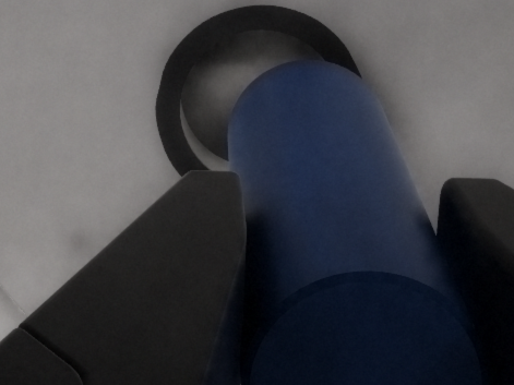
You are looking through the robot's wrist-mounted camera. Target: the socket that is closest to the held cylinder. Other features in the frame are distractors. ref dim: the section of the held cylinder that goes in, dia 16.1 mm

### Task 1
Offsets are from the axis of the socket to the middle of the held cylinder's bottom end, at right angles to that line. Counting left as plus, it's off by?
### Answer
-4.5 mm
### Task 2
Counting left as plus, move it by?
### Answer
4.5 mm
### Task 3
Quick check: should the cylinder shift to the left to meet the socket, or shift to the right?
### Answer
It should shift to the left.
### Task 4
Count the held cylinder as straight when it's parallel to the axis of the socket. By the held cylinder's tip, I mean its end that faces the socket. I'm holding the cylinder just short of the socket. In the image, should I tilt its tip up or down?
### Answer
Down
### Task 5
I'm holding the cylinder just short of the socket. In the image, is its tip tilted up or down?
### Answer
Up
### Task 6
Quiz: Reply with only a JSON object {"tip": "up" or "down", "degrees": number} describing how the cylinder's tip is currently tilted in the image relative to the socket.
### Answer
{"tip": "up", "degrees": 5}
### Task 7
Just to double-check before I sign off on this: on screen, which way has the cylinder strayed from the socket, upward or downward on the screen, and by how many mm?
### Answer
Downward, 1.6 mm
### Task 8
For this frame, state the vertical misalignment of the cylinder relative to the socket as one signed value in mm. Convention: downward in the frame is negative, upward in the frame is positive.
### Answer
-1.6 mm
